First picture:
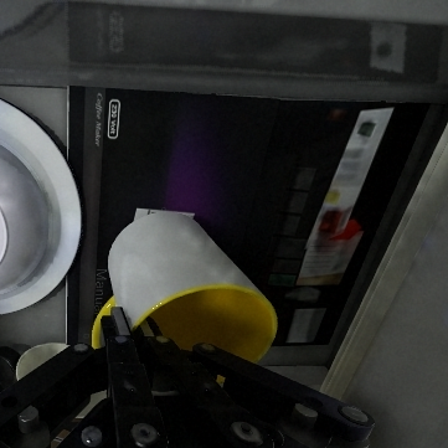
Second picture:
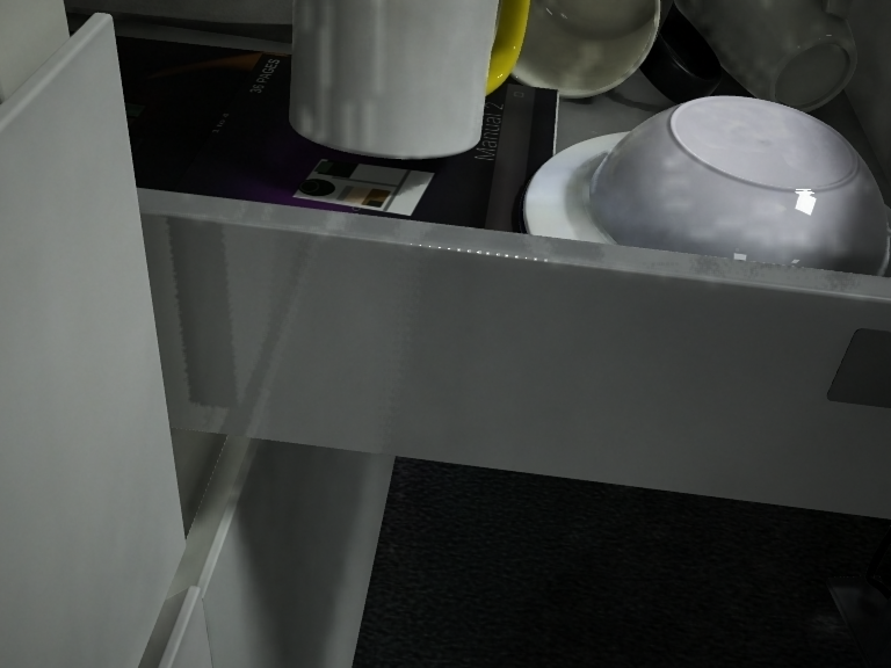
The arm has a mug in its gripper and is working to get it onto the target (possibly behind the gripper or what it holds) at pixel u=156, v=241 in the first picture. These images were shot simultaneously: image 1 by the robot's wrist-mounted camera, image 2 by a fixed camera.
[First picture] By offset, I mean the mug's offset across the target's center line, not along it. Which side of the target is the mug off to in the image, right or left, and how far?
Left, 3 mm
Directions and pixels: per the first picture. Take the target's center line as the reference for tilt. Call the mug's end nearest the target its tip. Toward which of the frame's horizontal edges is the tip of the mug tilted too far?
Toward the top edge
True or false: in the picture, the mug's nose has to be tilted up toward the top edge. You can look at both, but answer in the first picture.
False
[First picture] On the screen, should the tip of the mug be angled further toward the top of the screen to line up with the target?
No
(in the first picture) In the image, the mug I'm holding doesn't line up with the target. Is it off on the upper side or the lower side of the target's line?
lower
